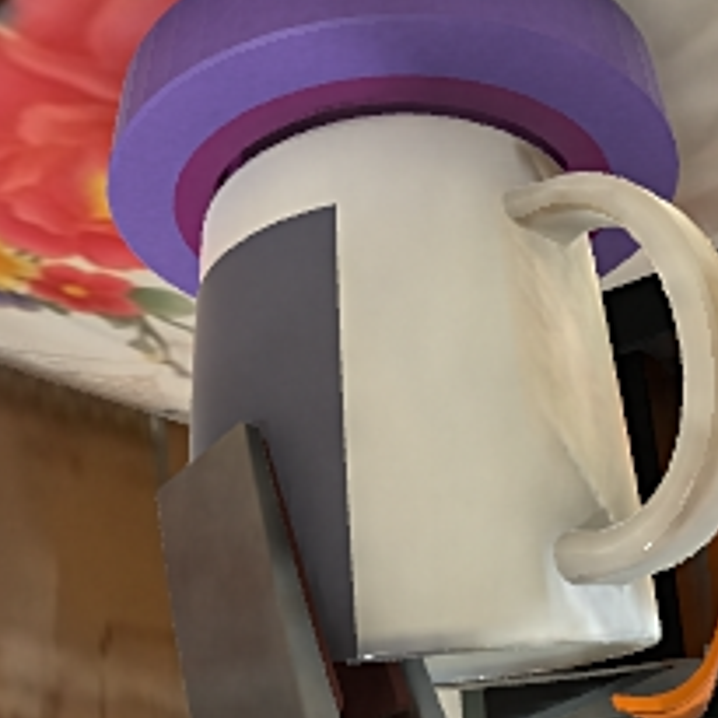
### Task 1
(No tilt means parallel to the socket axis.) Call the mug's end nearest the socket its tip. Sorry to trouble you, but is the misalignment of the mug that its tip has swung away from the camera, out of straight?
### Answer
Yes

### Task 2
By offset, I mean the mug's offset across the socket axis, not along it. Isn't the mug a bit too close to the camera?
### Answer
Yes

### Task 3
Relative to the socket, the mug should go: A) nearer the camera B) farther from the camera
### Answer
B
